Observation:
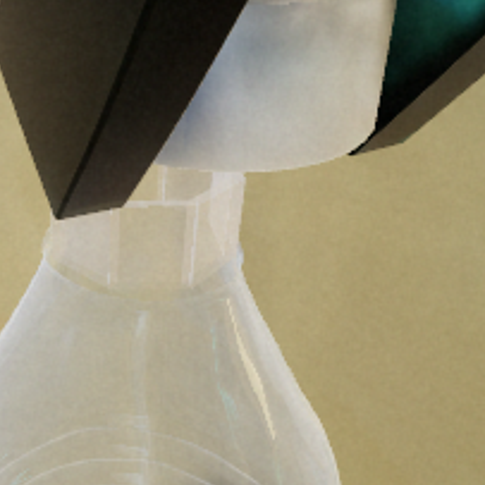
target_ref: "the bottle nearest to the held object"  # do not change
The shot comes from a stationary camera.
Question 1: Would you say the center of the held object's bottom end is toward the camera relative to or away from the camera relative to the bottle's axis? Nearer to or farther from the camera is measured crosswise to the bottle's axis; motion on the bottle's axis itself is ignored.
Toward
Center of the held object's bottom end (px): (213, 119)
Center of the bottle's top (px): (142, 163)
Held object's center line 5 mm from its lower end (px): (216, 70)
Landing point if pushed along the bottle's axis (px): (205, 194)
